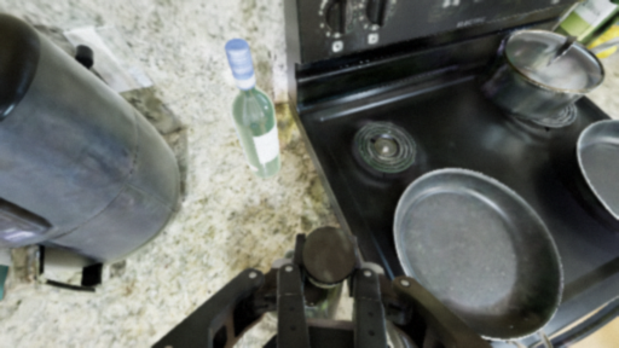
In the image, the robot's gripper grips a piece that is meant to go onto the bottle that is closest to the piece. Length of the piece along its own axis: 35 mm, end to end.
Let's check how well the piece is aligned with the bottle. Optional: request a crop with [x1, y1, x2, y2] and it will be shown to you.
[250, 208, 390, 348]
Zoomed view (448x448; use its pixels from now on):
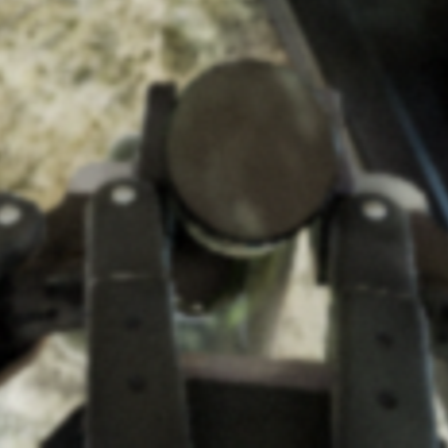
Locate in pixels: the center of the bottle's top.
(198, 255)
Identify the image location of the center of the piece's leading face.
(241, 175)
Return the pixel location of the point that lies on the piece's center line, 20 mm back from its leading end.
(246, 160)
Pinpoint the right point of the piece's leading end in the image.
(314, 175)
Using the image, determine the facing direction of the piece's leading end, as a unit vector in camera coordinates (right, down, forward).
[0.01, 0.47, 0.88]
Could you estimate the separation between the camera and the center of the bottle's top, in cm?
19.8 cm
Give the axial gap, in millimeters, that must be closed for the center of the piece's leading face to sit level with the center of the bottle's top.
Can't tell exactly from nearly end-on: probably 22 to 42 mm. A look from the side would help.
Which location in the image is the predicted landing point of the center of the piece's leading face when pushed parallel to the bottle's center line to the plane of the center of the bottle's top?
(229, 188)
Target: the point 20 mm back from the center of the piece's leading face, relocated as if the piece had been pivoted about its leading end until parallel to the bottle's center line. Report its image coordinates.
(252, 162)
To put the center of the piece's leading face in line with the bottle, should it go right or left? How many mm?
7.5 mm left
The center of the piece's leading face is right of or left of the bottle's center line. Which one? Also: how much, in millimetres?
7.5 mm right
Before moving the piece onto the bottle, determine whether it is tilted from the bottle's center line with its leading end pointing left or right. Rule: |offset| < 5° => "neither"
neither
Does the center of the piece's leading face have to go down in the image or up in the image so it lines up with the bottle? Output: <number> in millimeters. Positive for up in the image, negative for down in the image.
-14.6
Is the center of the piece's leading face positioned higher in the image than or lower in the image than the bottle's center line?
higher
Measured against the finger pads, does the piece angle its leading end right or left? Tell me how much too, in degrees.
0°
